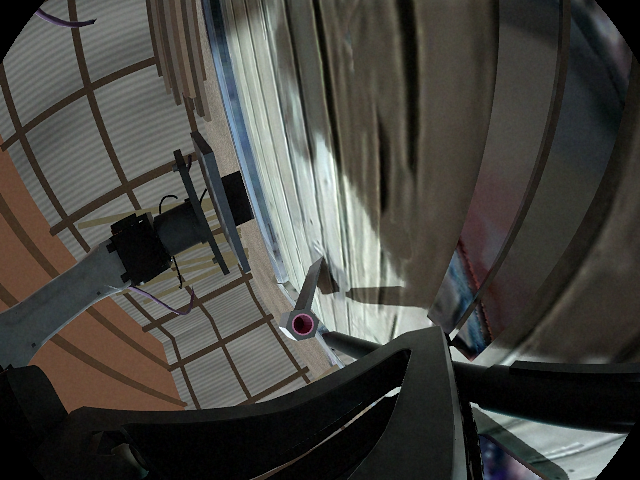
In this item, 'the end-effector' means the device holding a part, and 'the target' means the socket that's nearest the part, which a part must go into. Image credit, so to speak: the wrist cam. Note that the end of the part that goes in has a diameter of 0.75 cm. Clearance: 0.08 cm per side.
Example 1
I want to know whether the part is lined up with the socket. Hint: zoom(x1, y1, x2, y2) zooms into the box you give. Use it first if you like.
zoom(260, 270, 360, 370)
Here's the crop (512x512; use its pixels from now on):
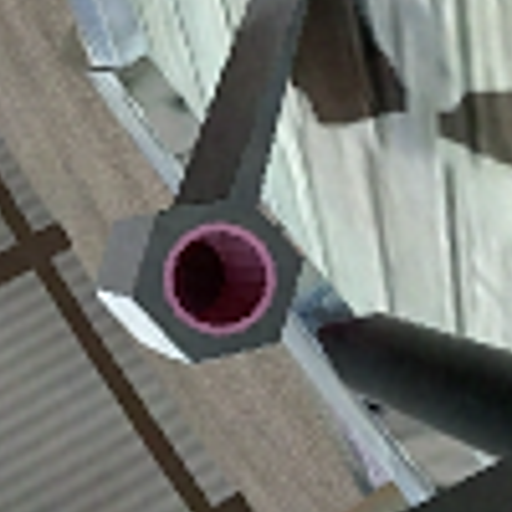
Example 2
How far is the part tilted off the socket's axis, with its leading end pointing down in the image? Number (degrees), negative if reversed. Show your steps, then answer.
Leading end at (320, 333)
30 mm back along its center line: (458, 386)
If it were straight, that would be at (433, 353)
The difference has a component of 35.0 px down in the image
At about 13.16 px/mm, that's 35.0 / 13.16 = 2.7 mm
Its tail end leans asin(2.7 / 30) = 5° that way, so its leading end points up in the image
Final answer: -5
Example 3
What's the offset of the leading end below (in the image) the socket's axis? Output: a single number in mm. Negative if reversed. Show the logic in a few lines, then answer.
Leading end at (320, 333), socket at (219, 278)
Gap along the axis ≈ 1.2 mm
Pushed straight in, it lands at (316, 332)
Its miss has a component of 54.1 px down in the image
Scale that way ≈ 10.27 px/mm
Offset = 54.1 / 10.27 = 5.3 mm
Final answer: 5.3
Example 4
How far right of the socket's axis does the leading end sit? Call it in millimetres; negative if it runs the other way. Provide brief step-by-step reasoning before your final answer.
Leading end at (320, 333), socket at (219, 278)
Gap along the axis ≈ 1.2 mm
Pushed straight in, it lands at (316, 332)
Its miss has a component of 97.2 px right
Scale that way ≈ 10.19 px/mm
Offset = 97.2 / 10.19 = 9.5 mm
Final answer: 9.5
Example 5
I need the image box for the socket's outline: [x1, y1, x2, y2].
[172, 231, 266, 326]
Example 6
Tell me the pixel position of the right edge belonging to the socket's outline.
(267, 279)
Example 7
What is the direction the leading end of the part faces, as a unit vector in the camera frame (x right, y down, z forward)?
[-0.33, 0.21, 0.92]
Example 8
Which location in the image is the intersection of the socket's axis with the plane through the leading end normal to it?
(222, 279)
